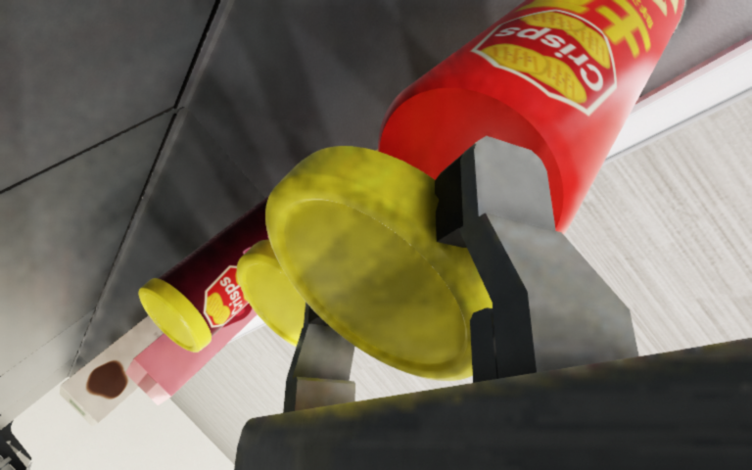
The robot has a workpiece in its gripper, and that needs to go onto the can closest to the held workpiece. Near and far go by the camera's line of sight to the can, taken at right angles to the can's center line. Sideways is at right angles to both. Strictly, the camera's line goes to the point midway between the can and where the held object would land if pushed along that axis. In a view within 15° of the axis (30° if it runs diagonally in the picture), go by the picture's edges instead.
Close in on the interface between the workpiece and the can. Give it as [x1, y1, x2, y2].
[200, 10, 660, 470]
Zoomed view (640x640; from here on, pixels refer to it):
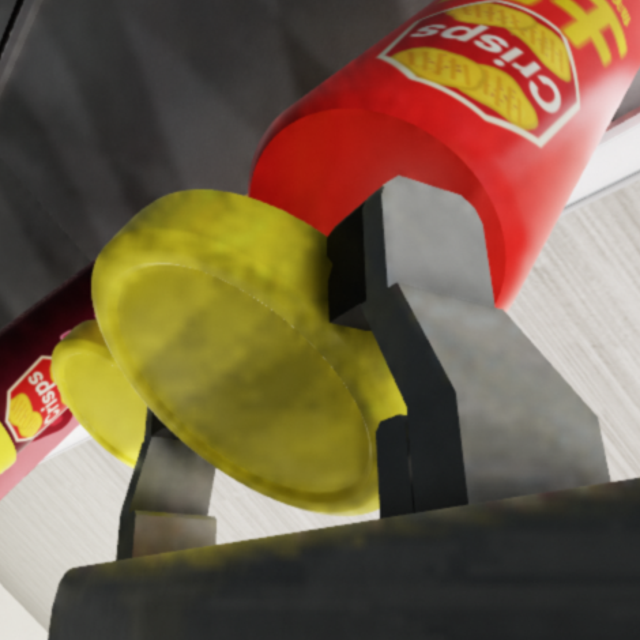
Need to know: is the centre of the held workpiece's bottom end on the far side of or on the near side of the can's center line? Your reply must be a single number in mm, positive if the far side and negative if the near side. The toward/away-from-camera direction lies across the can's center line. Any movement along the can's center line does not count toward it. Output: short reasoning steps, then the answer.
Leading end at (266, 347), can at (364, 242)
Gap along the axis ≈ 34.5 mm
Pushed straight on, it lands at (345, 258)
Its miss has a component of 24.5 px to the far side
Scale that way ≈ 3.35 px/mm
Offset = 24.5 / 3.35 = 7.3 mm
Answer: 7.3
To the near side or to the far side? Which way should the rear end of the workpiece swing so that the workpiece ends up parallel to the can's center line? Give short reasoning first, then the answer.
Leading end at (266, 347)
10 mm back along its center line: (238, 381)
If it were straight, that would be at (238, 378)
The difference has a component of 2.3 px to the far side
At about 2.92 px/mm, that's 2.3 / 2.92 = 0.8 mm
Its rear end leans asin(0.8 / 10) = 5° that way, so its leading end points to the near side
Answer: near side
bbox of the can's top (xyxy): [248, 104, 510, 355]
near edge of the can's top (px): (452, 143)
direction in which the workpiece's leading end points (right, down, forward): [0.56, -0.61, 0.55]
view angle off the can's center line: 41 degrees
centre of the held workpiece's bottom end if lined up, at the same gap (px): (285, 332)
